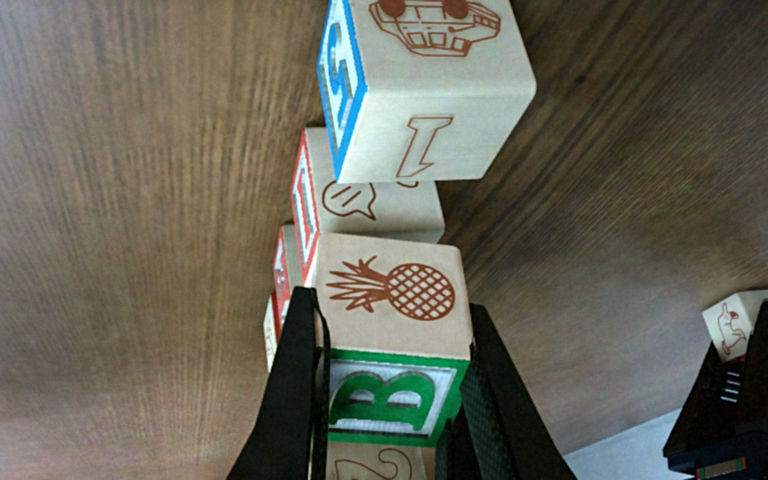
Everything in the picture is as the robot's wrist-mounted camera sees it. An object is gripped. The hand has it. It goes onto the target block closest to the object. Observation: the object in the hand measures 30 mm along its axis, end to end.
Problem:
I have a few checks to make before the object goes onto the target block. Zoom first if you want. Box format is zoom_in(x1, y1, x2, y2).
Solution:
zoom_in(210, 140, 550, 480)
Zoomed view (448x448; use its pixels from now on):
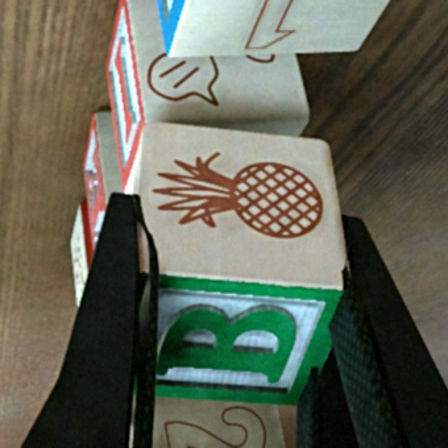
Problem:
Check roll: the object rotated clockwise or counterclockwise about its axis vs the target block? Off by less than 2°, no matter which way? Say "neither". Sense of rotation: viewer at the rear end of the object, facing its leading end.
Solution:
neither
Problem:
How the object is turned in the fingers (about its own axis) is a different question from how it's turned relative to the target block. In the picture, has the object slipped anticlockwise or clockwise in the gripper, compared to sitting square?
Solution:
anticlockwise
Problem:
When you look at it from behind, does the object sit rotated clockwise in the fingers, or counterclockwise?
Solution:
counterclockwise
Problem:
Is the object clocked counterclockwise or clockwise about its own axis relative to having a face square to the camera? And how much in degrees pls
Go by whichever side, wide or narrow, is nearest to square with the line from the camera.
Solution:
clockwise, 11°
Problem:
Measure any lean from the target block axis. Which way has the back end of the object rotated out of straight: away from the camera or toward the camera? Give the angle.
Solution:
Toward the camera, 23°
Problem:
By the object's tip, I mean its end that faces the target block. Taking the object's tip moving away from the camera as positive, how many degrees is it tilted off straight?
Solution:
23°
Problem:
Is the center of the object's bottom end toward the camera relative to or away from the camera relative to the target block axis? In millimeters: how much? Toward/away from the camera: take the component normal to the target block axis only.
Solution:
toward, 12 mm
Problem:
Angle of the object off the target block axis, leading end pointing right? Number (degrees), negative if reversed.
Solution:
+6
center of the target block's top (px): (212, 160)
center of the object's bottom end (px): (222, 194)
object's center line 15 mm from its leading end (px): (225, 264)
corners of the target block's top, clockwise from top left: (143, 127), (313, 118), (268, 186), (121, 197)
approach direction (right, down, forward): [-0.17, -0.89, 0.42]
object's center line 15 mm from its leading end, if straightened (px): (238, 280)
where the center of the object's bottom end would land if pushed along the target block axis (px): (211, 131)
